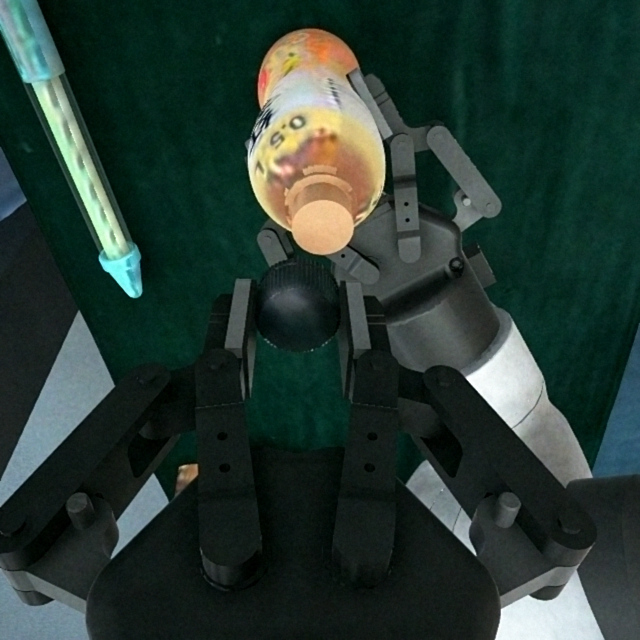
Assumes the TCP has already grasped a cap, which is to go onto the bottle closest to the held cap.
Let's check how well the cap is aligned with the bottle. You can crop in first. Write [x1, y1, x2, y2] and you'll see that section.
[190, 180, 420, 410]
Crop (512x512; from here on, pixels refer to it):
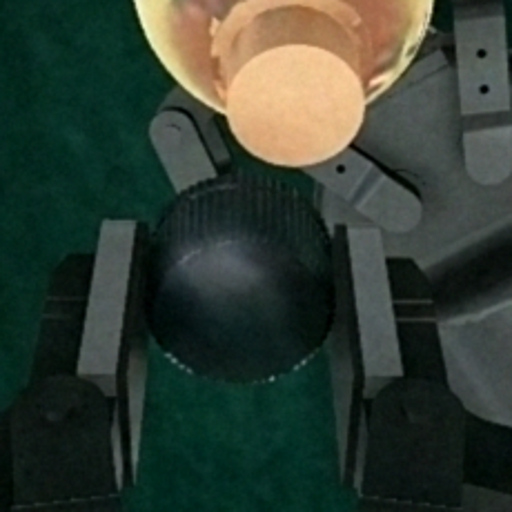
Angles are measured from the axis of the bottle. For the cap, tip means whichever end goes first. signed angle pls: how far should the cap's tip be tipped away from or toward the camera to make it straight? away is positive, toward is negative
-4°
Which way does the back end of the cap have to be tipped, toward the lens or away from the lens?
Away from the lens
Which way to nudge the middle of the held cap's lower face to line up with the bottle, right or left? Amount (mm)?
right, 10.6 mm
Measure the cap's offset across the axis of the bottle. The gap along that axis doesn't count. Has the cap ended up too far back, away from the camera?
Yes
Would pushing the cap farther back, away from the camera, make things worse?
Yes
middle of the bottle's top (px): (295, 107)
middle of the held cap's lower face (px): (240, 253)
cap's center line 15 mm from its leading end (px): (240, 307)
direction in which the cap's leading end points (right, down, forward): [-0.03, -0.58, 0.82]
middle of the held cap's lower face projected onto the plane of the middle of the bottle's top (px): (238, 144)
